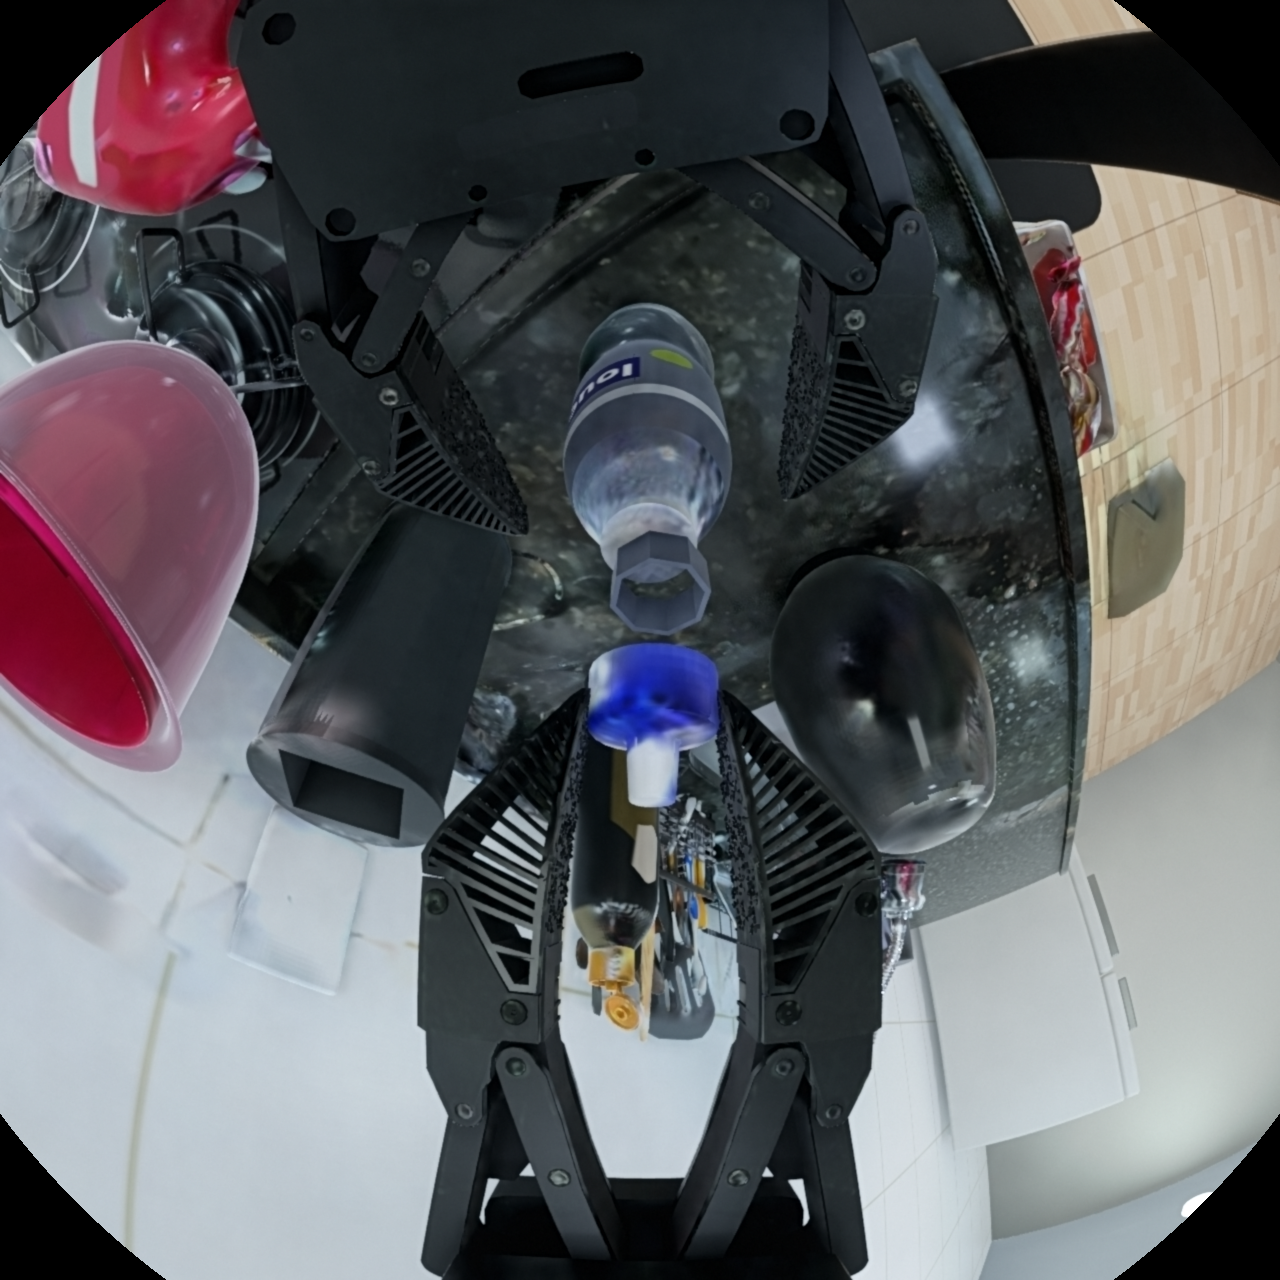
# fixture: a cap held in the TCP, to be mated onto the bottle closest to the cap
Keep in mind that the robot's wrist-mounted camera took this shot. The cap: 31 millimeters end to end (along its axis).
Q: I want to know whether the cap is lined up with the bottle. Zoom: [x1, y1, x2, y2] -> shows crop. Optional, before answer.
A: [460, 430, 850, 820]
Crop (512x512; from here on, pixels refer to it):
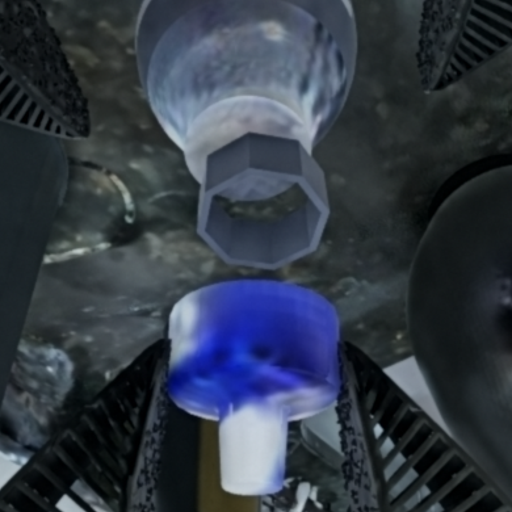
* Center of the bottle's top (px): (262, 221)
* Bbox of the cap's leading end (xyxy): [170, 278, 337, 352]
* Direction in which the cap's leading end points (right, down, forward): [0.02, -0.87, 0.50]
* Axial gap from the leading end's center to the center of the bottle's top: 14.4 mm
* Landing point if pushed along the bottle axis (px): (253, 264)
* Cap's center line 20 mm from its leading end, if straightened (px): (255, 410)

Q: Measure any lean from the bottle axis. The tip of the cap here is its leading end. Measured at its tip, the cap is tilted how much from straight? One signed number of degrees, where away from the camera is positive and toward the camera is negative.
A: -16°

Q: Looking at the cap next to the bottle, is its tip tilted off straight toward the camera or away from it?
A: Its tip is tilted off toward the camera.

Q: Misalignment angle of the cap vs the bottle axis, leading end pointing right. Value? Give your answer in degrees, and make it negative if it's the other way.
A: +1

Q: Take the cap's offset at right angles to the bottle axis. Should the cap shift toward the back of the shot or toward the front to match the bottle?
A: Toward the front

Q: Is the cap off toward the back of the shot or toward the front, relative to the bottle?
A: Toward the back
